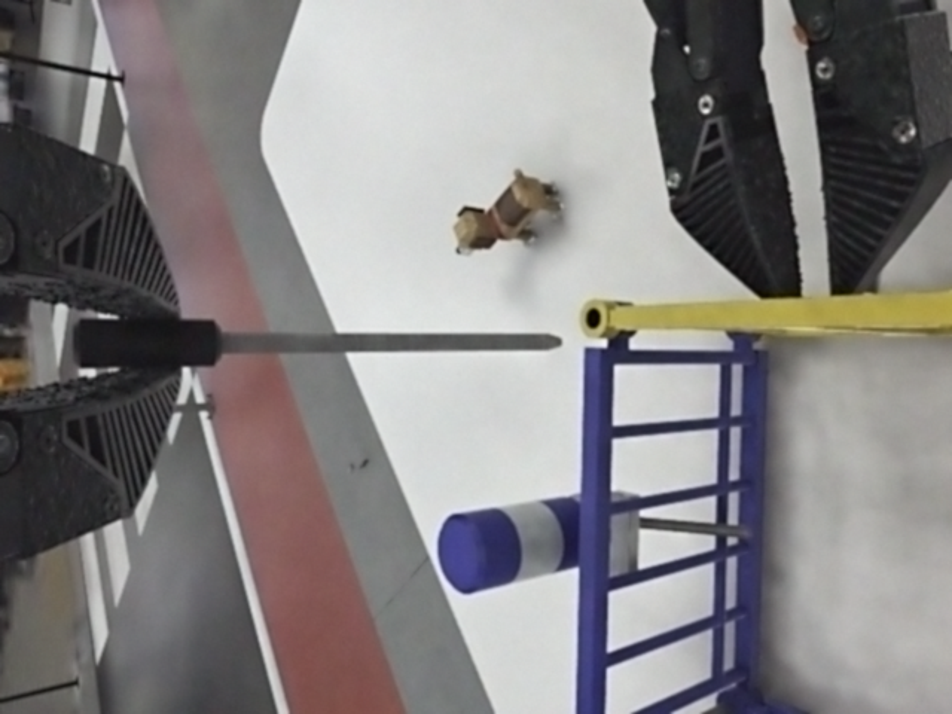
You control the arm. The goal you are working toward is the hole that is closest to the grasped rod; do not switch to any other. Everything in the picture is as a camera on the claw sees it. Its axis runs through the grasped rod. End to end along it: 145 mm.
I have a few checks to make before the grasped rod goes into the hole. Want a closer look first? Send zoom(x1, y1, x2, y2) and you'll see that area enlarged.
zoom(440, 220, 620, 400)
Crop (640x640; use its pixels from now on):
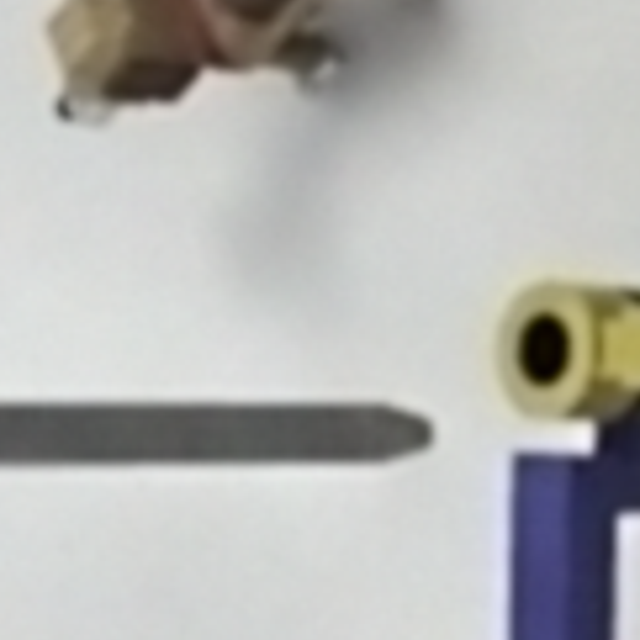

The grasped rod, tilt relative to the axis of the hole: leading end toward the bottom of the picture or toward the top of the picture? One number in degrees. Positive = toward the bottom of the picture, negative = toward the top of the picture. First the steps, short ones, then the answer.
Leading end at [425, 433]
30 mm back along its center line: [145, 434]
If it were straight, that would be at [181, 428]
The difference has a component of 8.0 px toward the bottom of the picture
At about 11.18 px/mm, that's 8.0 / 11.18 = 0.7 mm
Its rear end leans asin(0.7 / 30) = 1° that way, so its leading end points toward the top of the picture
So: -1

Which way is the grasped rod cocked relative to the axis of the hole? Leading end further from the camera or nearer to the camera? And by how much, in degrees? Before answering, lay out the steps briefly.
If it were straight, the grasped rod would be seen about 46° from end-on
It's seen about 57° from end-on
Its rear end leans 57 - 46 = 11° further from the camera, so its leading end points nearer to the camera
So: Nearer, 11 degrees

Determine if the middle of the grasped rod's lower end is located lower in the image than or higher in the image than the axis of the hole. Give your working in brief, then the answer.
Leading end at [425, 433], hole at [543, 349]
Gap along the axis ≈ 15.9 mm
Pushed straight in, it lands at [541, 435]
Its miss has a component of 85.7 px toward the bottom of the picture
Scale that way ≈ 10.08 px/mm
Offset = 85.7 / 10.08 = 8.5 mm
So: Lower

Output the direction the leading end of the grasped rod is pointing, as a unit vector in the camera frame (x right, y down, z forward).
[0.90, -0.01, 0.44]
